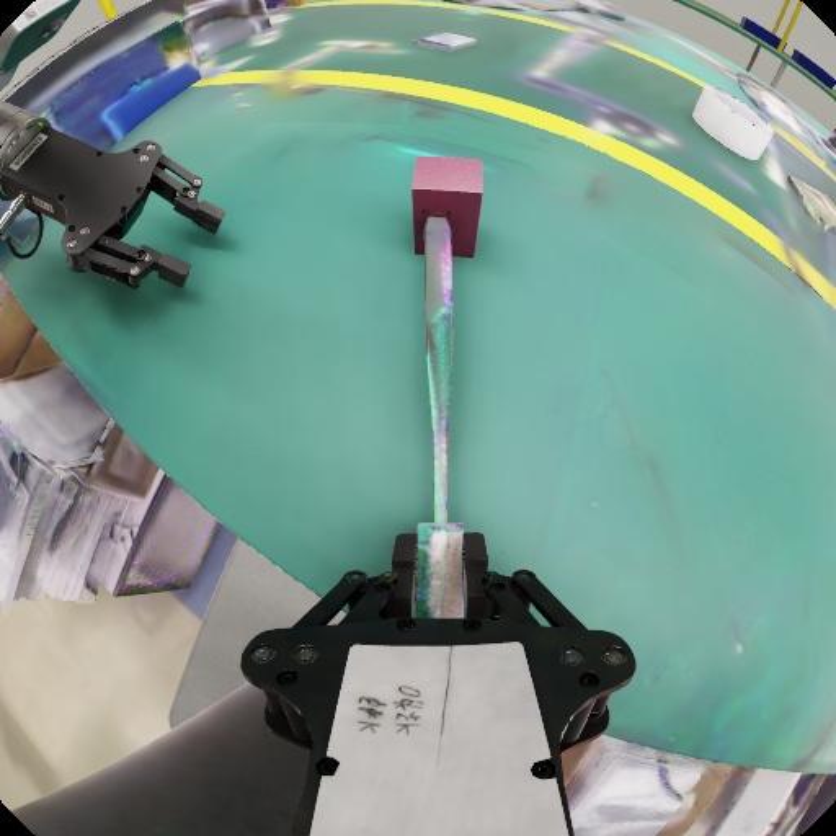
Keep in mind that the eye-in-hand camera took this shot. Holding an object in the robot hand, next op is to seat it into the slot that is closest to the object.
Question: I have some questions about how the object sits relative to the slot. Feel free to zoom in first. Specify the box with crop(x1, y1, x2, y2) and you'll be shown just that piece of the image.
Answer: crop(350, 170, 520, 340)
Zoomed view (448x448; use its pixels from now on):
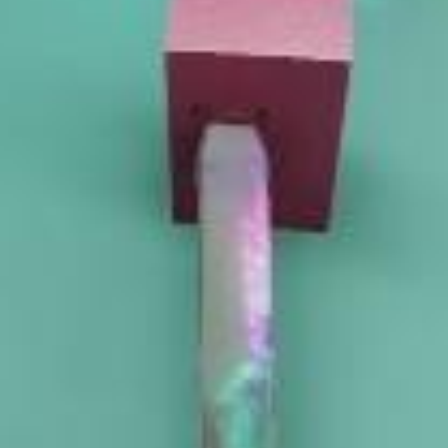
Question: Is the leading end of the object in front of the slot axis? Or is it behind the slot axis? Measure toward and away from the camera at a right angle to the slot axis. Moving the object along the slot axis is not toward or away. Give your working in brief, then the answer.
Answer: Leading end at (231, 127), slot at (228, 112)
Gap along the axis ≈ 2.0 mm
Pushed straight in, it lands at (231, 120)
Its miss has a component of 7.6 px away from the viewer
Scale that way ≈ 3.76 px/mm
Offset = 7.6 / 3.76 = 2.0 mm
So: Behind
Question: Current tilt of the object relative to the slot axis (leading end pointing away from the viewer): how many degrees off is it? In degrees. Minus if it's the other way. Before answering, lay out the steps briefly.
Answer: If it were straight, the object would be seen about 42° from end-on
It's seen about 47° from end-on
Its rear end leans 47 - 42 = 5° away from the viewer, so its leading end points toward the viewer
So: -5
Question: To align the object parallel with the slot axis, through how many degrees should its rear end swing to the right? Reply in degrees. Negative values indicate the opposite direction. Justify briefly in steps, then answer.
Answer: Leading end at (231, 127)
50 mm back along its center line: (236, 347)
If it were straight, that would be at (213, 333)
The difference has a component of 24.2 px to the right
At about 6.12 px/mm, that's 24.2 / 6.12 = 4.0 mm
Its rear end leans asin(4.0 / 50) = 5° that way, so its leading end points to the left
So: -5
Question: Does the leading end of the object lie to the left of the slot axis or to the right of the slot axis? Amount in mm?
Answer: 0.8 mm right
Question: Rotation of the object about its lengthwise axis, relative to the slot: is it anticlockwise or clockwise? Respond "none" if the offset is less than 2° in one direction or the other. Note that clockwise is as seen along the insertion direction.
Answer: Clockwise
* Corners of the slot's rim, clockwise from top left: (190, 104), (266, 108), (265, 121), (190, 117)
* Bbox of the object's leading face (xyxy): [203, 122, 258, 132]
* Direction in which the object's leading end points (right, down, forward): [0.01, -0.97, 0.24]
